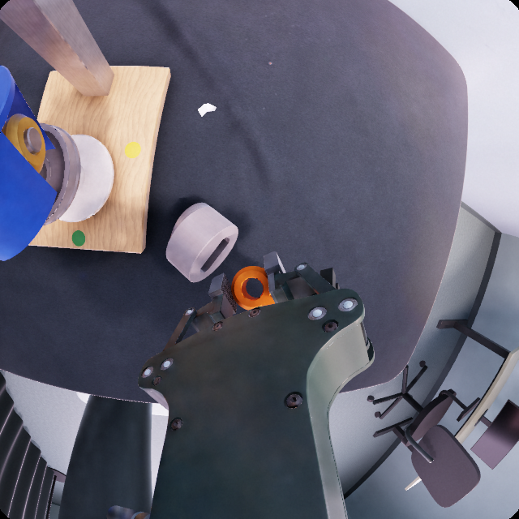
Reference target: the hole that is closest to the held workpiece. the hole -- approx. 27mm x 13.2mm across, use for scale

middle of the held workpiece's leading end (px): (237, 274)
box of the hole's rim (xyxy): [199, 237, 230, 272]

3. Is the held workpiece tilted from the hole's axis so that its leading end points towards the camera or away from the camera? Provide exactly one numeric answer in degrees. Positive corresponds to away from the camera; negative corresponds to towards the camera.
-1
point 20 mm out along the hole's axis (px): (239, 275)

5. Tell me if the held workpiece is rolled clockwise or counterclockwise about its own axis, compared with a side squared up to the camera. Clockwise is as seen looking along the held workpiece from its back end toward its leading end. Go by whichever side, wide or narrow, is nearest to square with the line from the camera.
counterclockwise
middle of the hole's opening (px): (215, 255)
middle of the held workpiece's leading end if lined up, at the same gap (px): (237, 274)
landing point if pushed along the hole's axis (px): (214, 255)
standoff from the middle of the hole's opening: 19.0 mm
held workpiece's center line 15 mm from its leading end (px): (256, 290)
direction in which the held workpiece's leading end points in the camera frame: [-0.78, -0.60, 0.16]

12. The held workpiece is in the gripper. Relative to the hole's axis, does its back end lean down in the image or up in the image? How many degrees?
1 degree up

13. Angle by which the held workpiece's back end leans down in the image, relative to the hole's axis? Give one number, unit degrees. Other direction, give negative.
-1
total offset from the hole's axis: 1.6 mm
